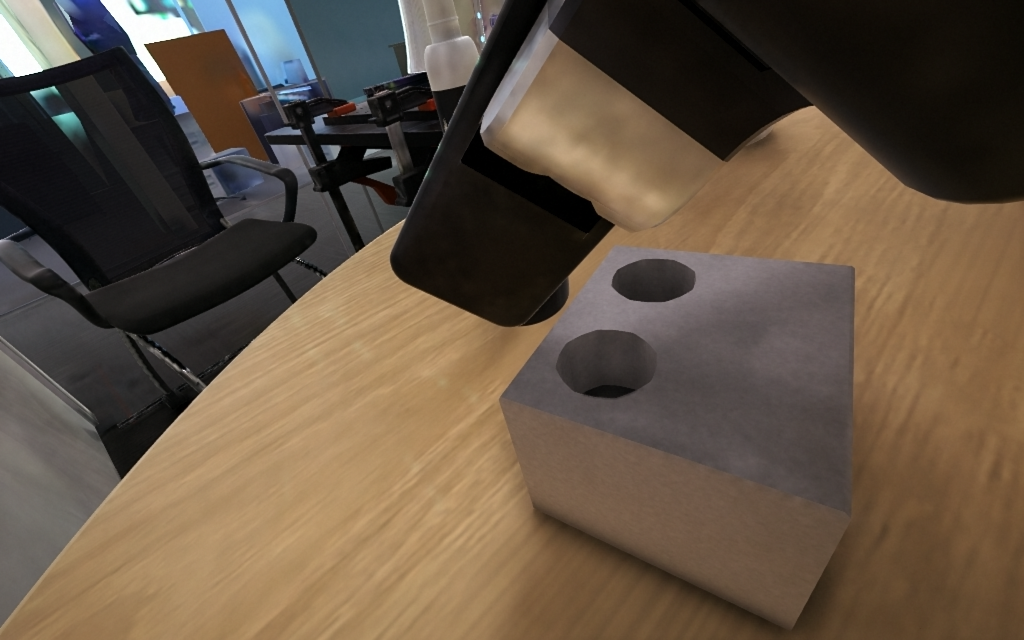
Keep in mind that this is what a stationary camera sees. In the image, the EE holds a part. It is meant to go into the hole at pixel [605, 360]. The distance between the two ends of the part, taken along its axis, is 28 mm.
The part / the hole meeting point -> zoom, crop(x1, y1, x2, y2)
crop(370, 140, 780, 550)
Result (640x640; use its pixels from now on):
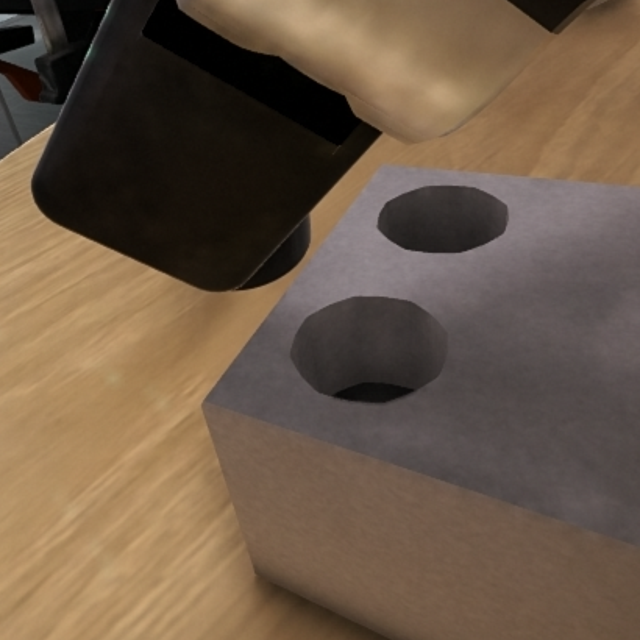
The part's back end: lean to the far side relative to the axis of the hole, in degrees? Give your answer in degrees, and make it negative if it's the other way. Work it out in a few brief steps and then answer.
Bottom at (243, 243)
10 mm back along its center line: (226, 175)
If it were straight, that would be at (227, 169)
The difference has a component of 5.5 px to the near side
At about 4.24 px/mm, that's 5.5 / 4.24 = 1.3 mm
Its back end leans asin(1.3 / 10) = 7° that way, so its bottom points to the far side
Final answer: -7
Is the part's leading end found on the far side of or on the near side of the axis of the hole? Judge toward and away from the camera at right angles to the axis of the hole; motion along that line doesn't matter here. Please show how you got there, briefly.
Bottom at (243, 243), hole at (367, 344)
Gap along the axis ≈ 14.6 mm
Pushed straight in, it lands at (263, 334)
Its miss has a component of 24.7 px to the far side
Scale that way ≈ 5.29 px/mm
Offset = 24.7 / 5.29 = 4.7 mm
Final answer: far side
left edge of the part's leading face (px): (177, 255)
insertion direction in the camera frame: [0.20, 0.79, 0.58]
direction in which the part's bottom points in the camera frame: [0.21, 0.70, 0.68]
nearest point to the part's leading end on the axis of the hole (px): (358, 248)
